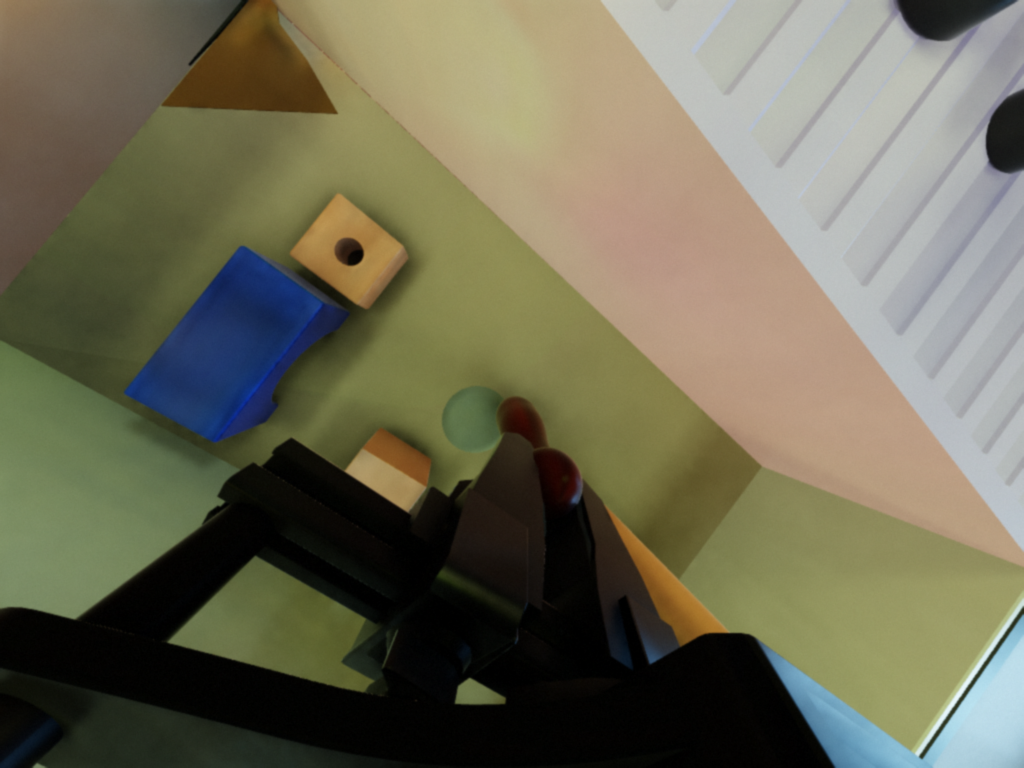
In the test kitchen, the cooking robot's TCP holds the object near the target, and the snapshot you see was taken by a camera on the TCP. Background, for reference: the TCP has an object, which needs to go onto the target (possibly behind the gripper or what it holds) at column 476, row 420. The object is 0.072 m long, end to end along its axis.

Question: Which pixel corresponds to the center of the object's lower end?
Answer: (514, 413)
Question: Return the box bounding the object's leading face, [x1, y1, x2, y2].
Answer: [496, 395, 532, 430]
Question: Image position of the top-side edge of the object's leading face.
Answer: (514, 395)
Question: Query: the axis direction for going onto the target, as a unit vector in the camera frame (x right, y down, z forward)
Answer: [-0.20, -0.12, 0.97]
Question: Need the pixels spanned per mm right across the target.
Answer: 2.0
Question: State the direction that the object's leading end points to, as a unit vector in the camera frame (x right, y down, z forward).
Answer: [-0.14, -0.20, 0.97]
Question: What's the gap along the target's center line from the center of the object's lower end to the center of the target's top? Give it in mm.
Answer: Unclear from nearly end-on: about 5 to 21 mm. A side view would settle it.
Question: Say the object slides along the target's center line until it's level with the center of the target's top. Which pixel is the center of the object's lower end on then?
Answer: (509, 408)
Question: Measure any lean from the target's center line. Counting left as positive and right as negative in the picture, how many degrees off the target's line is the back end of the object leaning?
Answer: 4°
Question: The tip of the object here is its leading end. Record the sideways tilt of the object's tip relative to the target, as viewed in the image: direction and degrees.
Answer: Right, 4°
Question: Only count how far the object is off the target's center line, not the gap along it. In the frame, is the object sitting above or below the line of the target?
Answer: Above
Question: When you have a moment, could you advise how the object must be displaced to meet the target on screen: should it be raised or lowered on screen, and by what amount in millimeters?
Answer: Lowered, 5 mm
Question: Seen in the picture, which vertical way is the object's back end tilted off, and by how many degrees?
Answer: Down, 4°
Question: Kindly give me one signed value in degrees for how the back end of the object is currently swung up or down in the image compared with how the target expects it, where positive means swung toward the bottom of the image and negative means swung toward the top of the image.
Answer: +4°
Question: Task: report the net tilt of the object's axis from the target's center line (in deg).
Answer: 6°
